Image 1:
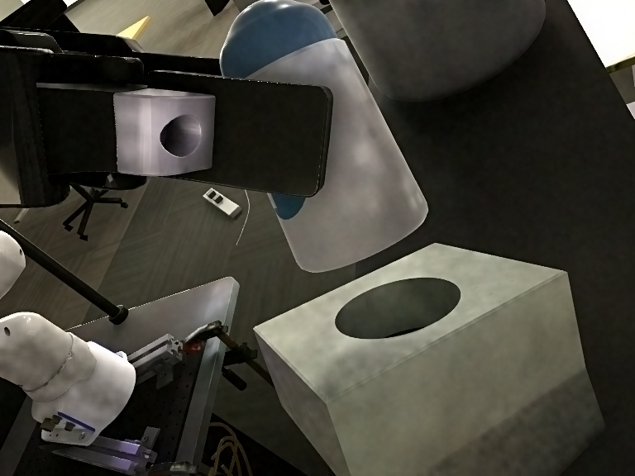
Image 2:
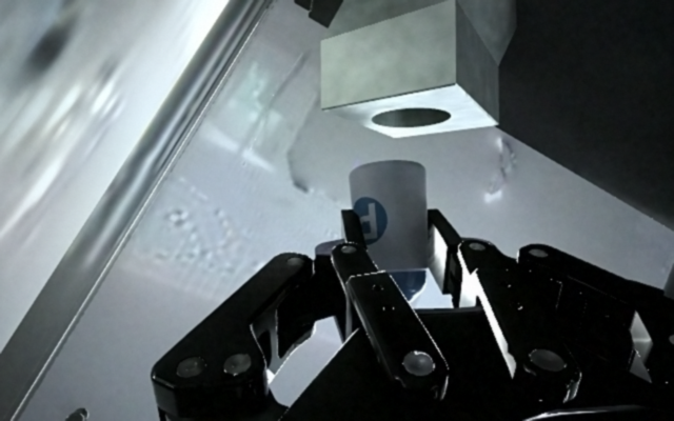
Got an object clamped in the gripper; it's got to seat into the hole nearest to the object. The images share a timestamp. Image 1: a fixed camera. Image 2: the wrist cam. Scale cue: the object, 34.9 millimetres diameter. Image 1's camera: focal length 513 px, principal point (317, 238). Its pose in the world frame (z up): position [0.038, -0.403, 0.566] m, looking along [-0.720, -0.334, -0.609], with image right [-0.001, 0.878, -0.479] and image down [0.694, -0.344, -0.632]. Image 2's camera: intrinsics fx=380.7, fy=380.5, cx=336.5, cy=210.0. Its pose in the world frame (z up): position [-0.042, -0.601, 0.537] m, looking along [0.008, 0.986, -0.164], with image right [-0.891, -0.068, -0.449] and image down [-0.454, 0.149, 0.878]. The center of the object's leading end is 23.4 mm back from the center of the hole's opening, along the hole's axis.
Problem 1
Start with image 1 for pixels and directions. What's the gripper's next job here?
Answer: Swing the object's back end 8° to the right and 4° nearer to the camera, pivoting on its leading end. Shift the object 3 mm to the right and 11 mm further from the camera. Then slide it straight in.
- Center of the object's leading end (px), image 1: (365, 242)
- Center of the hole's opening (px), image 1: (396, 305)
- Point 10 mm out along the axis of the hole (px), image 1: (386, 273)
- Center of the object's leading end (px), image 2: (386, 169)
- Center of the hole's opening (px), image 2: (410, 118)
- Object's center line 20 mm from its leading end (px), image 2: (389, 213)
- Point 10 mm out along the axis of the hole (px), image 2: (410, 140)
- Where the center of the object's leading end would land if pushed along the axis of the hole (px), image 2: (386, 118)
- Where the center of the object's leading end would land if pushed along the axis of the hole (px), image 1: (390, 325)
